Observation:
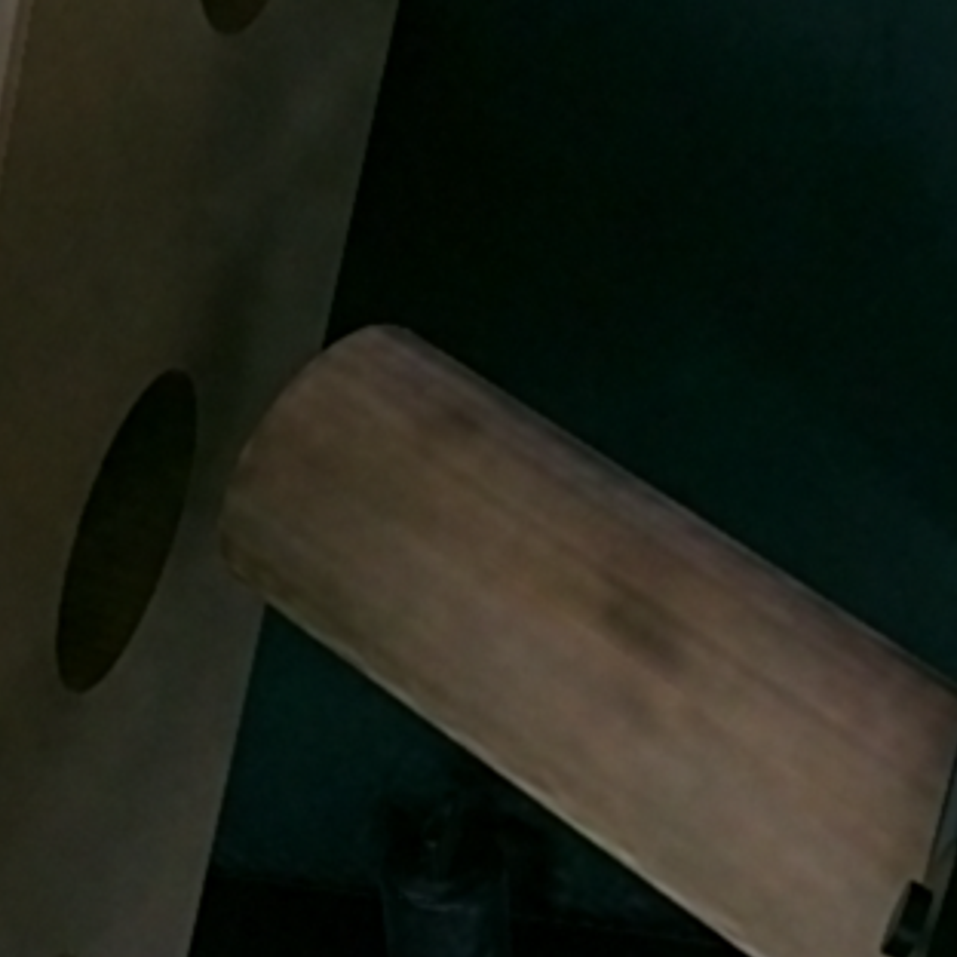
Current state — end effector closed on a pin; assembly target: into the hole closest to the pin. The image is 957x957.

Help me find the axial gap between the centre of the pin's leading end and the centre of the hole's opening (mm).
11.6

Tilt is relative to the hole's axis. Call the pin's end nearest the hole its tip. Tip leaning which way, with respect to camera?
Away from the camera.

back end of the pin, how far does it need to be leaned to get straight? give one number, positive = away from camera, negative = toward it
+13°

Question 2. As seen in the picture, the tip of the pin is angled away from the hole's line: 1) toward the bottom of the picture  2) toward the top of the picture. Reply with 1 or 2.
2

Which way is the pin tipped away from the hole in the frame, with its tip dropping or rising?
rising

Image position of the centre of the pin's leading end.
(314, 447)

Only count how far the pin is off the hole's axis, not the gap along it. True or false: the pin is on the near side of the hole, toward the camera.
False

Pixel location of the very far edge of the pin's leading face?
(365, 476)

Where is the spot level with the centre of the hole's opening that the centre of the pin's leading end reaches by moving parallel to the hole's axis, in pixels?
(197, 413)

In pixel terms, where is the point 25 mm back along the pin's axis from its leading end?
(529, 595)

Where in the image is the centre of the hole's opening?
(130, 530)

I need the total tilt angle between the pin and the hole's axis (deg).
21
